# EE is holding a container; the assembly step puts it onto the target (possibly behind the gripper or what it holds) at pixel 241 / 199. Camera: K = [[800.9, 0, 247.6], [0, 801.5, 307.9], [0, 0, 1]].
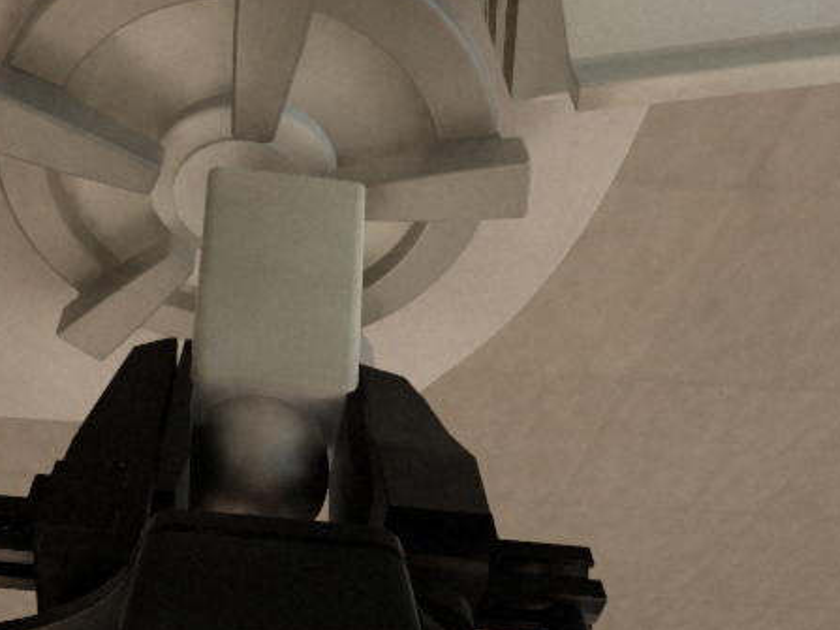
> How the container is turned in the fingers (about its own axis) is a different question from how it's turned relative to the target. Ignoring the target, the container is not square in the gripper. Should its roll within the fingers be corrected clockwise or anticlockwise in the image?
Anticlockwise
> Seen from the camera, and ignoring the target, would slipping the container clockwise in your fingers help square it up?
No
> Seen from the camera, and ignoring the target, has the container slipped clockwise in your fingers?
Yes
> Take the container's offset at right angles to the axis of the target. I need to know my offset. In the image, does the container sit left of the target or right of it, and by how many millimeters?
Right of it, 9.7 mm
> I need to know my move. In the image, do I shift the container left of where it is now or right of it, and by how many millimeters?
Left of it, 9.7 mm
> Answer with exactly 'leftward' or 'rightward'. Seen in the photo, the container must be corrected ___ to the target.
leftward
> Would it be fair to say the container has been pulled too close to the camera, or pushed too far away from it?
pulled
